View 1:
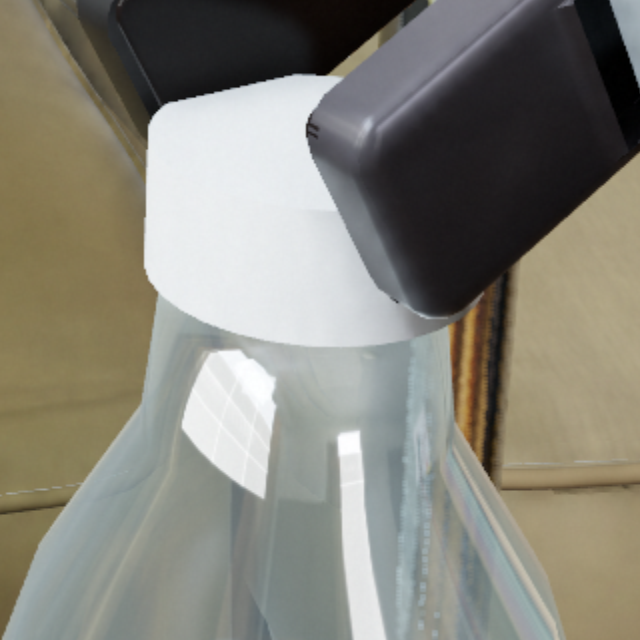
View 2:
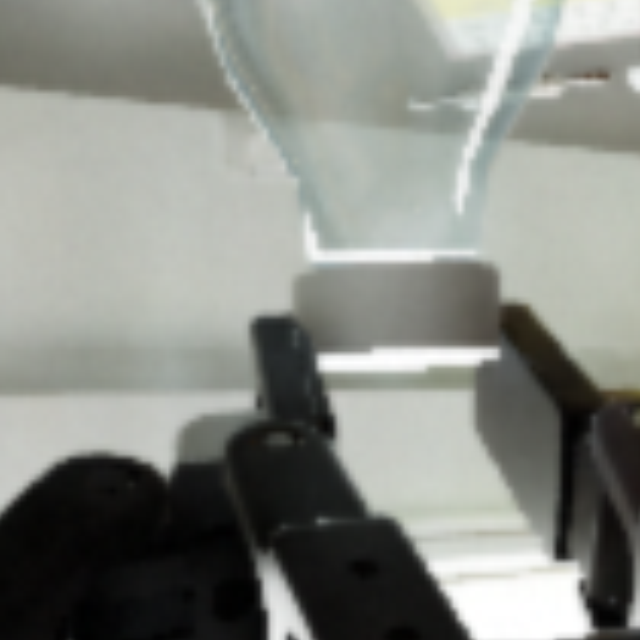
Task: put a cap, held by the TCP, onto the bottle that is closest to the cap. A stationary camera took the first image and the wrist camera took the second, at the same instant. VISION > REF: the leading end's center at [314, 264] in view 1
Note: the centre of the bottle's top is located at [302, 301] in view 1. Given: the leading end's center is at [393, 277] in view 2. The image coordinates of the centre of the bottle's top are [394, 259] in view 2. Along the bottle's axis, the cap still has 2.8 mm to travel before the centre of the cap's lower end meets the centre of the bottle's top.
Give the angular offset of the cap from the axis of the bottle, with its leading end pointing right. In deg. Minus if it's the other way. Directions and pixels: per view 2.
0
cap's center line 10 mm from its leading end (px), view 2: [397, 346]
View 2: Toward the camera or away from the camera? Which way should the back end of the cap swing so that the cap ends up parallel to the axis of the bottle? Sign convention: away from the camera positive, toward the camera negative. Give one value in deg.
+1
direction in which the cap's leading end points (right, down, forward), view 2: [-0.03, -0.98, 0.18]
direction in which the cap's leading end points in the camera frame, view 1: [-0.03, 0.93, 0.35]
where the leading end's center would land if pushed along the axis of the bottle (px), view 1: [312, 293]
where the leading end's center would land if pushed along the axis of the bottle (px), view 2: [392, 257]
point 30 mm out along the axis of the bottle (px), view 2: [405, 468]
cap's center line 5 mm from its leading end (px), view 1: [317, 212]
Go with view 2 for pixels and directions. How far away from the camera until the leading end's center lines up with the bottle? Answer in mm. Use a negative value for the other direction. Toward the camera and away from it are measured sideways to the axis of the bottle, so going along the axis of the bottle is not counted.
+1.7
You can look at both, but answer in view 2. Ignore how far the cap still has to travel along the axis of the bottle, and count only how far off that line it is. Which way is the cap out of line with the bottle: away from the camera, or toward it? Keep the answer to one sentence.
It is out of line toward the camera.
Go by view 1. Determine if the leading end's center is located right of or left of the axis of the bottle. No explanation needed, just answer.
right
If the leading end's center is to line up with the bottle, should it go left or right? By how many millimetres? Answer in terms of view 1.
left, 0.9 mm
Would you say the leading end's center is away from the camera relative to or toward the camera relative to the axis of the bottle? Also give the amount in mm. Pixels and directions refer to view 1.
away, 1.5 mm
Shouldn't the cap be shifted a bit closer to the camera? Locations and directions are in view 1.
Yes
